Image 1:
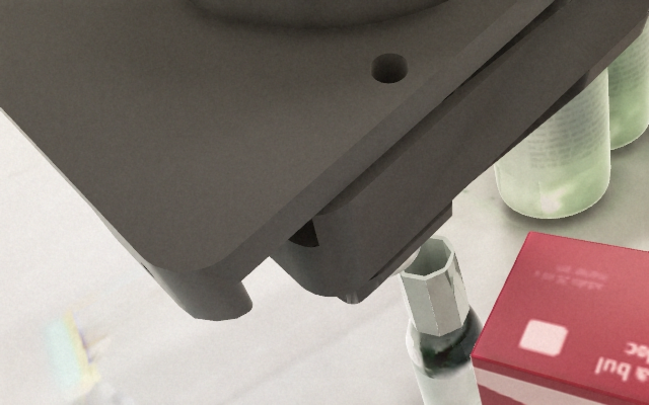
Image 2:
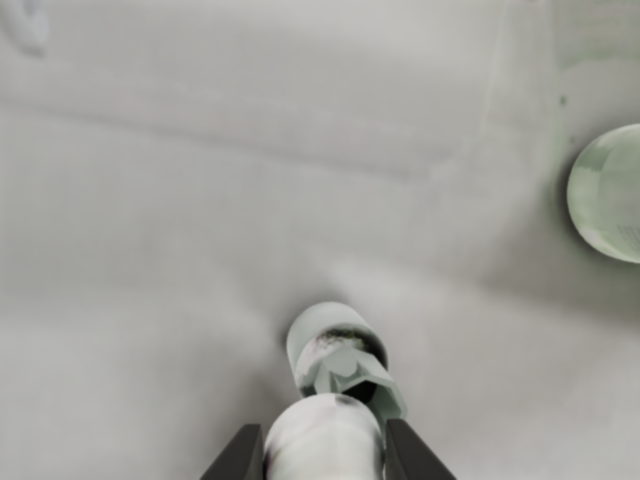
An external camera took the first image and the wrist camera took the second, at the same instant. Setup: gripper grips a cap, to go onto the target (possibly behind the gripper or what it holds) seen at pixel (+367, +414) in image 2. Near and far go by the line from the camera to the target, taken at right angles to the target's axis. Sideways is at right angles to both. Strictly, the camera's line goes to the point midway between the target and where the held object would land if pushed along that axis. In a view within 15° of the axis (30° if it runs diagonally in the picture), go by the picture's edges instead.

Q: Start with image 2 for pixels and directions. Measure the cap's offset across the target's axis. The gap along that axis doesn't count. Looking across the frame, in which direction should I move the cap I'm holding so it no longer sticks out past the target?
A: To the right.
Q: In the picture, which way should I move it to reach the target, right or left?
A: right
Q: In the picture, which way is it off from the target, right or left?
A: left
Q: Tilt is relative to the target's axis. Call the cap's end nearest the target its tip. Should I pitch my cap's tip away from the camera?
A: Yes.
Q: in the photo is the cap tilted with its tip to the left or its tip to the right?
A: right
